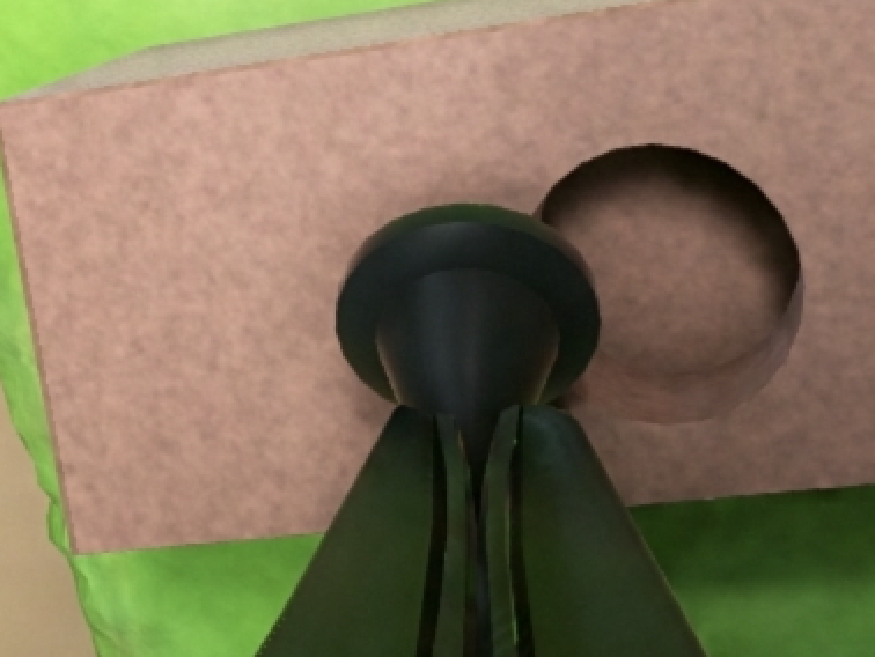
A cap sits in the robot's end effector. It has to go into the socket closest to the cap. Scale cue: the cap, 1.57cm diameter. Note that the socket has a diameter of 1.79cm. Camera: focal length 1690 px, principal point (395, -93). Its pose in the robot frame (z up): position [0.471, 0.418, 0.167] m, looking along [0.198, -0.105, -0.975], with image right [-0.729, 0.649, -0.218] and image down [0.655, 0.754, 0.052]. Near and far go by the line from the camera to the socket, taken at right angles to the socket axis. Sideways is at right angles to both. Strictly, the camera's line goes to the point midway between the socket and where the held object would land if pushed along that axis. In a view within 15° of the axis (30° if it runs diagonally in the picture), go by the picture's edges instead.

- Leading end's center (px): (467, 294)
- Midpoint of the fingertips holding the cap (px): (468, 504)
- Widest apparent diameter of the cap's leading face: 260 px
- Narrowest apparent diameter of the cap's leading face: 197 px
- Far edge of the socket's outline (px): (601, 409)
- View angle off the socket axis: 16 degrees
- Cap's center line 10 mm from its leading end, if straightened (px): (435, 344)
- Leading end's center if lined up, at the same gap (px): (650, 315)
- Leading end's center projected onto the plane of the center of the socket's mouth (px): (485, 266)
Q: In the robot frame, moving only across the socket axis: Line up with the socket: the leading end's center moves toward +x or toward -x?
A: -x
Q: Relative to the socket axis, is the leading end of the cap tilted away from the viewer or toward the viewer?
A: Toward
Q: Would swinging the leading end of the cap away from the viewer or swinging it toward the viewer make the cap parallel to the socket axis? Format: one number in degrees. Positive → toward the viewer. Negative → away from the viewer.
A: -21
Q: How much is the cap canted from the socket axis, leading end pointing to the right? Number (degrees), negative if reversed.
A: -18
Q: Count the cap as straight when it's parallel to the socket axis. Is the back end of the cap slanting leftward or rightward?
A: It slants rightward.
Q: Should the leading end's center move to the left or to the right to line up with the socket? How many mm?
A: Right, 10.4 mm
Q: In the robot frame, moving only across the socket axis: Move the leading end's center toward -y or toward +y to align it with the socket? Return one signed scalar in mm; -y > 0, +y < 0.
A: -7.7
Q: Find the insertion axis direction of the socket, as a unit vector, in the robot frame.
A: [0.00, 0.00, -1.00]
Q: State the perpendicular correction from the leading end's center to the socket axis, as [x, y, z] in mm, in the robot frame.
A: [-7.9, 7.7, 0.0]
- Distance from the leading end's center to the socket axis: 11.0 mm
